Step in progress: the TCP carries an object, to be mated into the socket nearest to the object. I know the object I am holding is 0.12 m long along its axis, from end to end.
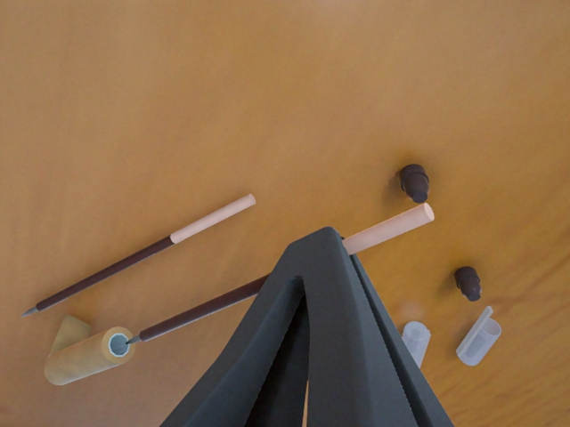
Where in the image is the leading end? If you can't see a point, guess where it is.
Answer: (125, 343)
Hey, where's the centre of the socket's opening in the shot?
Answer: (119, 344)
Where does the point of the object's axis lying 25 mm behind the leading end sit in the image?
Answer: (166, 325)
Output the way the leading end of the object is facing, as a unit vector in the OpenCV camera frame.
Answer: [-0.72, 0.39, 0.58]
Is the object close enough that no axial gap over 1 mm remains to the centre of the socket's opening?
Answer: Yes
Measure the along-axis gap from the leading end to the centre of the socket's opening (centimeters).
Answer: 0.06 cm
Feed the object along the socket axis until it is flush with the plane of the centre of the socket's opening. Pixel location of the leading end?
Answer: (124, 344)
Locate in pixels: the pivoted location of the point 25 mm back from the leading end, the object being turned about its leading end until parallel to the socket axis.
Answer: (167, 327)
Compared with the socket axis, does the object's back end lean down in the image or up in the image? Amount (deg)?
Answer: Up, 1.2°
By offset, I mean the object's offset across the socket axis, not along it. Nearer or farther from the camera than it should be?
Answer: farther
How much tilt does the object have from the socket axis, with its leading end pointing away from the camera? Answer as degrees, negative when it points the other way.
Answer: +0.4
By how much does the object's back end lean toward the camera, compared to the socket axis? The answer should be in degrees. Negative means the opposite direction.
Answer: +0.4
